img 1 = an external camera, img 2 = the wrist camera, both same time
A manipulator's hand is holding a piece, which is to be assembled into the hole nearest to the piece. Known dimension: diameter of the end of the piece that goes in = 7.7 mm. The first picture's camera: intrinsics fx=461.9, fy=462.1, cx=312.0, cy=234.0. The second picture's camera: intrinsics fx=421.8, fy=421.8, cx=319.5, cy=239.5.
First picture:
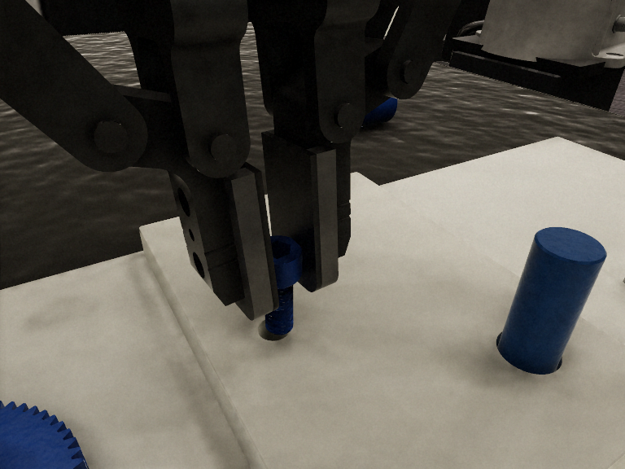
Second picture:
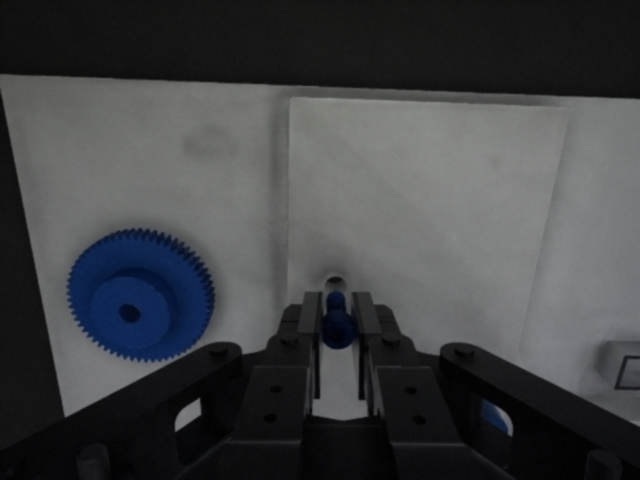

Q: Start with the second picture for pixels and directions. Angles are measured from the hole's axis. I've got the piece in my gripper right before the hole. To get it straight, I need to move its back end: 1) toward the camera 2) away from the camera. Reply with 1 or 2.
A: 1

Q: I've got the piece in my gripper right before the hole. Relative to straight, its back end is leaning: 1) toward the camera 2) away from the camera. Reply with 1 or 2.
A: 2

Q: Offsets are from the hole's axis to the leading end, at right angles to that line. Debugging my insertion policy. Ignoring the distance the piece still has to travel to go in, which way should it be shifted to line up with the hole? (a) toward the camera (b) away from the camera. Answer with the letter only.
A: a

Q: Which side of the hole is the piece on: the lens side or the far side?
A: the far side

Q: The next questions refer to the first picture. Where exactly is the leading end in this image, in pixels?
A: (279, 325)

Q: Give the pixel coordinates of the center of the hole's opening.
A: (273, 328)

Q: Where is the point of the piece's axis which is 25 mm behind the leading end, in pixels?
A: (277, 253)

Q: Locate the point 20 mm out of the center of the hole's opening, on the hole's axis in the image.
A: (271, 273)

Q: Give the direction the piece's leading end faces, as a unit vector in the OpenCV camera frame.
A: [-0.02, 0.82, 0.57]

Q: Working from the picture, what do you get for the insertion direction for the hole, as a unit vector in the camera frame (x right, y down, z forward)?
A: [-0.02, 0.84, 0.54]

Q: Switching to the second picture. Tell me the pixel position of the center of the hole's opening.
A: (335, 286)

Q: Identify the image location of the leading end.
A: (335, 299)

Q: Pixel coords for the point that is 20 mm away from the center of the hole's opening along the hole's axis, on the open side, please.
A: (338, 309)

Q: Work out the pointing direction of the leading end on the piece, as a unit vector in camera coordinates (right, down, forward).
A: [0.00, -0.35, 0.94]

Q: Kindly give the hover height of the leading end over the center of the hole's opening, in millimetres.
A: 4 mm

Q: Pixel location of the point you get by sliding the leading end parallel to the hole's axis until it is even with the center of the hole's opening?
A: (335, 294)

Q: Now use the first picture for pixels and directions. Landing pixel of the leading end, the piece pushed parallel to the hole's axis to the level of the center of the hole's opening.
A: (279, 336)

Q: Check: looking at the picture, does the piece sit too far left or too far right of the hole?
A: Too far right

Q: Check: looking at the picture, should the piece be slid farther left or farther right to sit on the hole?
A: Farther left
